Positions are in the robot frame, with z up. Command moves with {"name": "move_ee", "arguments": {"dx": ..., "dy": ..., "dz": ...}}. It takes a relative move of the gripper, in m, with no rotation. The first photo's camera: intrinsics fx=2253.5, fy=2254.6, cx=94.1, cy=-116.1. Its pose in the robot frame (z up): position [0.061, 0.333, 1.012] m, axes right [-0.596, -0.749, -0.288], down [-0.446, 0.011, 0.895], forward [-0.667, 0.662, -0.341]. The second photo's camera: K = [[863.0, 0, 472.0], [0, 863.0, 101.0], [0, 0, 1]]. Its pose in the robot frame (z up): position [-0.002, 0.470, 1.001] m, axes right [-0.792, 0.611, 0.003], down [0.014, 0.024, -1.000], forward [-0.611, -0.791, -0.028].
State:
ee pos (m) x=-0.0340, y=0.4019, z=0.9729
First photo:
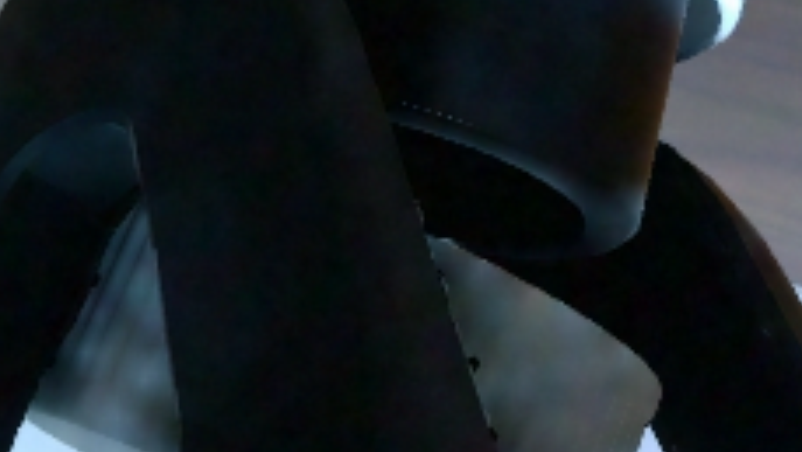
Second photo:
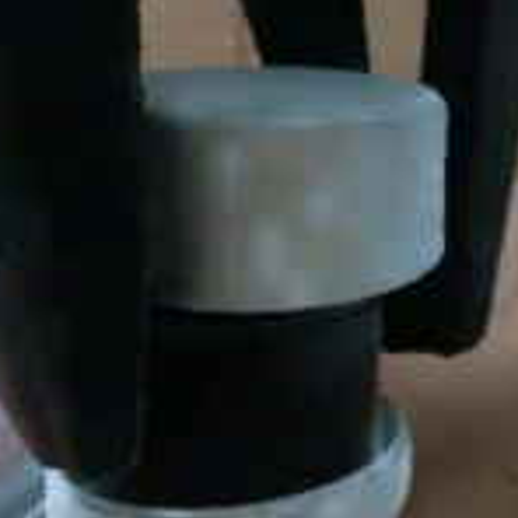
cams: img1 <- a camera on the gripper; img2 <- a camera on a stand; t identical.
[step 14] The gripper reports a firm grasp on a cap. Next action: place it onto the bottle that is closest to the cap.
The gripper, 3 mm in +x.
{"name": "move_ee", "arguments": {"dx": 0.0030, "dy": 0.0000, "dz": 0.0000}}
